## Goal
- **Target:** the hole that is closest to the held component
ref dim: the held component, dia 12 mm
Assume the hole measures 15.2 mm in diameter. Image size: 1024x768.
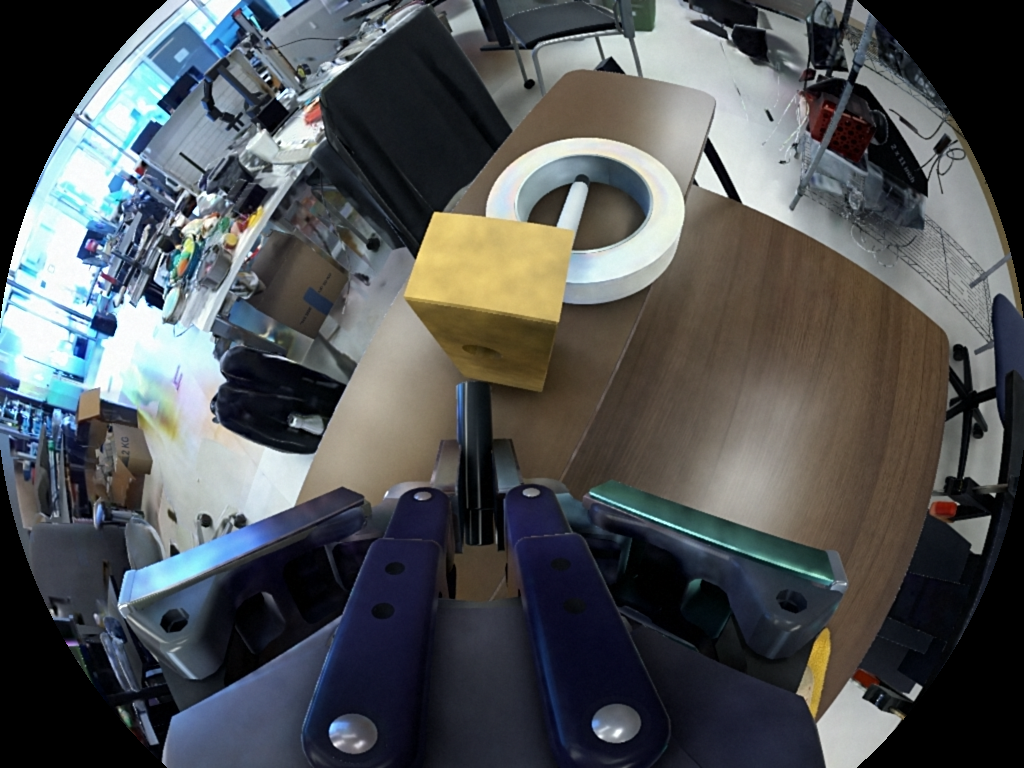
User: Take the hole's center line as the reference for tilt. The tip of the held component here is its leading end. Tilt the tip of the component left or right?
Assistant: Right

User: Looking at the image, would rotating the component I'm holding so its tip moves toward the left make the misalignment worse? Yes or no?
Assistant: Yes

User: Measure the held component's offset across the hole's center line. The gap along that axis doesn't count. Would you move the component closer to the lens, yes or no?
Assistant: No

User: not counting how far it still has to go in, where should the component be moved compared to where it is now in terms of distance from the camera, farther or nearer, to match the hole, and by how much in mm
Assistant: farther, 2.3 mm

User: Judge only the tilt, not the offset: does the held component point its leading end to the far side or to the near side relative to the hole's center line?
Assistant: far side
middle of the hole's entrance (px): (482, 352)
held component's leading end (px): (473, 386)
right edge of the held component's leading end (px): (490, 386)
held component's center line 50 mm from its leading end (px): (479, 533)
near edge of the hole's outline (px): (483, 346)
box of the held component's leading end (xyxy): [456, 380, 490, 391]
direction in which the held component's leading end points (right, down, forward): [-0.05, -0.95, 0.32]
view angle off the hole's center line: 75.4°
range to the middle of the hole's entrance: 12.9 cm
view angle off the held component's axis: 71.8°
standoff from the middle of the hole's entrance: 0.0132 m
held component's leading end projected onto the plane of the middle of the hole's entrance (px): (482, 350)
